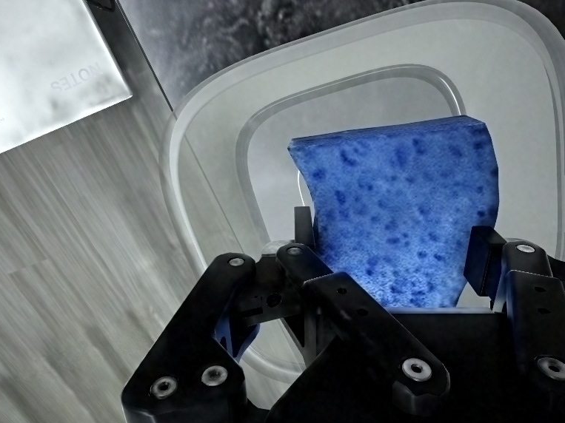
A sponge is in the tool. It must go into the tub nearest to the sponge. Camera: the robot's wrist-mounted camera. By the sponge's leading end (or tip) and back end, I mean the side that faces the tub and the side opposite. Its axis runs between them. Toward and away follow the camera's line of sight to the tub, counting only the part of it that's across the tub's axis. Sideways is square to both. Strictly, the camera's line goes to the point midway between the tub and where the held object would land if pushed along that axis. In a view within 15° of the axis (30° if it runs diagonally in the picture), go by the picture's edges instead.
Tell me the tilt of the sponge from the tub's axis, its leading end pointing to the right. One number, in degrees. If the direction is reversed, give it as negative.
+1

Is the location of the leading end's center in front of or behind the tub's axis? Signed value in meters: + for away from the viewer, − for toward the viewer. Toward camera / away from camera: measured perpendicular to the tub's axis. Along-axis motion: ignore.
+0.008
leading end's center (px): (378, 251)
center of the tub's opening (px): (371, 232)
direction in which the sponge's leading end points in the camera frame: [0.06, -0.40, 0.91]
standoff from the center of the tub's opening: 0.004 m
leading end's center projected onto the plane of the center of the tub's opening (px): (377, 246)
